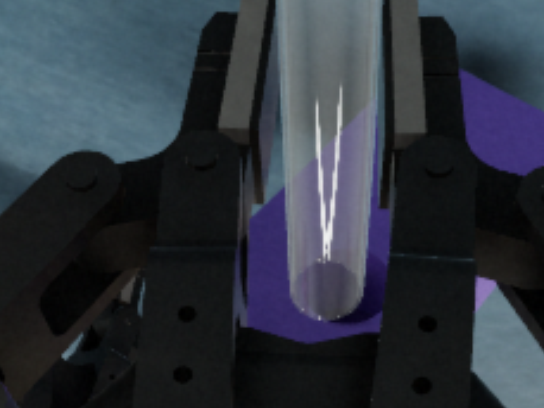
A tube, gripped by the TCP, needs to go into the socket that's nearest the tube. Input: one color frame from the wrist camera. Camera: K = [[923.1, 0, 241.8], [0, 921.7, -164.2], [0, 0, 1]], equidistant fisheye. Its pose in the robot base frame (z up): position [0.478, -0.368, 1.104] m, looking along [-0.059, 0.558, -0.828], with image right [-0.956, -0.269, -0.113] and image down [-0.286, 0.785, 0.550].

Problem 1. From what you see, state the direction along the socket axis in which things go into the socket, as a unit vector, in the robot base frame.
[-0.34, 0.94, 0.00]

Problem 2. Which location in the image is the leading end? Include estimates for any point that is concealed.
(326, 289)

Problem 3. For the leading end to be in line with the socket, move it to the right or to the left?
Right

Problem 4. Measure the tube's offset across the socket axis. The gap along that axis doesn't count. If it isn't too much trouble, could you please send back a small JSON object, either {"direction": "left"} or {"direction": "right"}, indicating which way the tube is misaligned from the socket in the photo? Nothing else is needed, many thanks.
{"direction": "left"}

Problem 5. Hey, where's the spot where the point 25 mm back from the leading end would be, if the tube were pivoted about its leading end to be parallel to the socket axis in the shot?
(326, 243)

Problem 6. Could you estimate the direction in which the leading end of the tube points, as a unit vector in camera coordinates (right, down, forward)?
[0.06, 0.84, 0.54]

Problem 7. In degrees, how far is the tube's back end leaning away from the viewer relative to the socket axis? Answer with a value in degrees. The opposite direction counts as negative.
0

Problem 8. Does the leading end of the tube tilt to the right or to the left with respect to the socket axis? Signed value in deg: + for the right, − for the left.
-1

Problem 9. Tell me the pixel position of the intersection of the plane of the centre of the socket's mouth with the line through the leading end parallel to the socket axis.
(326, 300)

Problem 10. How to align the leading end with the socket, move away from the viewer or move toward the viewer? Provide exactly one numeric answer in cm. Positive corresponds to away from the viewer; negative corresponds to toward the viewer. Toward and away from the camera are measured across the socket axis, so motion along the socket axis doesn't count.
0.5

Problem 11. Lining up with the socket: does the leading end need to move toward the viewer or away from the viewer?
Away

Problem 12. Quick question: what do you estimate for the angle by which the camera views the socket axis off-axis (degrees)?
29

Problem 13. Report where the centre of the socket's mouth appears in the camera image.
(347, 285)

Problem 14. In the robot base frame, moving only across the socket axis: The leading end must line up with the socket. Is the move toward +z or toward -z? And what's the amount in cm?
0.5 cm -z

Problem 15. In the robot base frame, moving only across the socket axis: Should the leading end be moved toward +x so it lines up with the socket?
No

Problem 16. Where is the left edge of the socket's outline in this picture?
(302, 284)

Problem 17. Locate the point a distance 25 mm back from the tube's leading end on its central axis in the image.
(327, 242)

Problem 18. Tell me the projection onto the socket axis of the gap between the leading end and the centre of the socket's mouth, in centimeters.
0.6

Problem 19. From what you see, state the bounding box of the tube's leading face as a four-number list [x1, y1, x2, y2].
[290, 259, 363, 321]

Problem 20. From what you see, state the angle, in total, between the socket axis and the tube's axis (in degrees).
1
